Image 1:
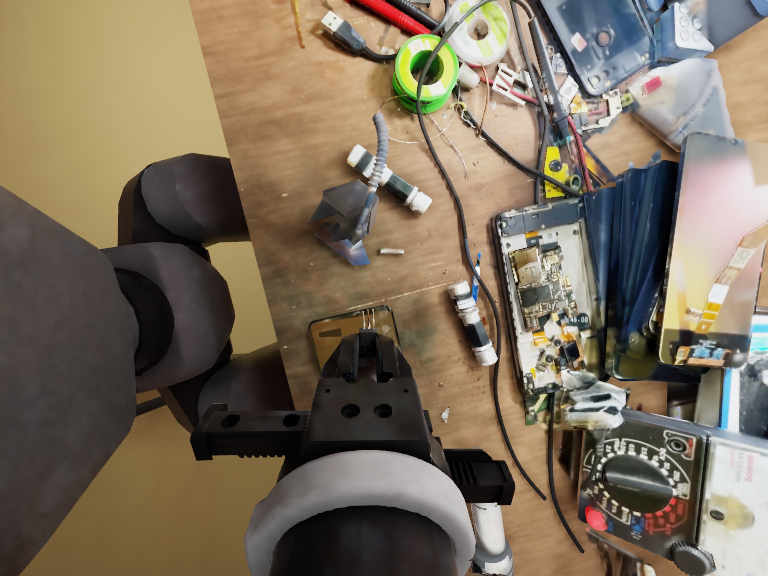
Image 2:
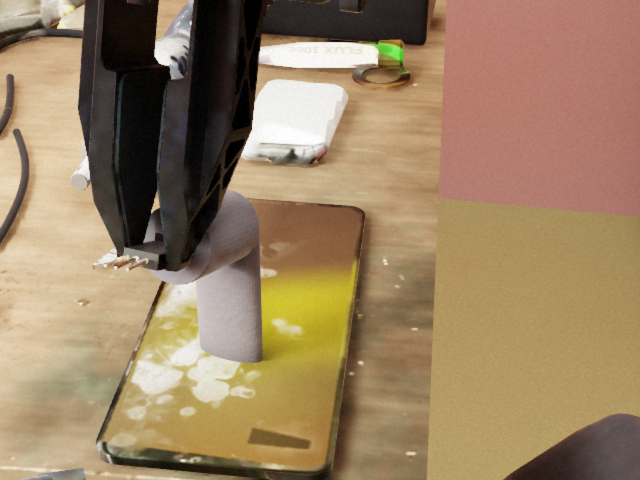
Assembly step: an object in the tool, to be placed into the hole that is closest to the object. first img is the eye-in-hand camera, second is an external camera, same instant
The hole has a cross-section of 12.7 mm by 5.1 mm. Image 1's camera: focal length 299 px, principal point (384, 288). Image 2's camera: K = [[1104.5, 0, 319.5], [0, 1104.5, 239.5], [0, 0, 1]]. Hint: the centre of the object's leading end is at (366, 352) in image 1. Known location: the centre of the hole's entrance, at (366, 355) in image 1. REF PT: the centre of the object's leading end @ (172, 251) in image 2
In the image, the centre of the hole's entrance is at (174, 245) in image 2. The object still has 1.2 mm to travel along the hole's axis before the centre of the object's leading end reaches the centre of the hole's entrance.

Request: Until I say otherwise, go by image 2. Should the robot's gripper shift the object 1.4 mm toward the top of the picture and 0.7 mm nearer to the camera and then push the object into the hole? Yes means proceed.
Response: No. Swing the object's tail end 4° toward the bottom of the picture, pivoting on its leading end. Then make that move, and push it straight in.
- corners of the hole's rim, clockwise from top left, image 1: (356, 352), (376, 352), (376, 357), (356, 357)
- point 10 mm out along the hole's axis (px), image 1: (366, 342)
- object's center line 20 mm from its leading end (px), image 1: (367, 326)
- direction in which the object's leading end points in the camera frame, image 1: [-0.06, 0.89, 0.45]
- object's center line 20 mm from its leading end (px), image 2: (137, 260)
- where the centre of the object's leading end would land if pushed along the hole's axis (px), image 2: (174, 251)
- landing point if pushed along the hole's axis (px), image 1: (366, 353)

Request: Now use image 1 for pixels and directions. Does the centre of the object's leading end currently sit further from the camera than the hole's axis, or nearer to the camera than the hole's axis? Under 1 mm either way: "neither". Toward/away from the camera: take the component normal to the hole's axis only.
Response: further

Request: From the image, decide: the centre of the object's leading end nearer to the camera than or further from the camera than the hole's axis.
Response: further

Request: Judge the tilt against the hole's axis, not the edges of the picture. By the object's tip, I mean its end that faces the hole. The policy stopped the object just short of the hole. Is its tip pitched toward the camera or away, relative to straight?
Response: Its tip is pitched away from the camera.

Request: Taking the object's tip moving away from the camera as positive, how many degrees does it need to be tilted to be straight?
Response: -3°
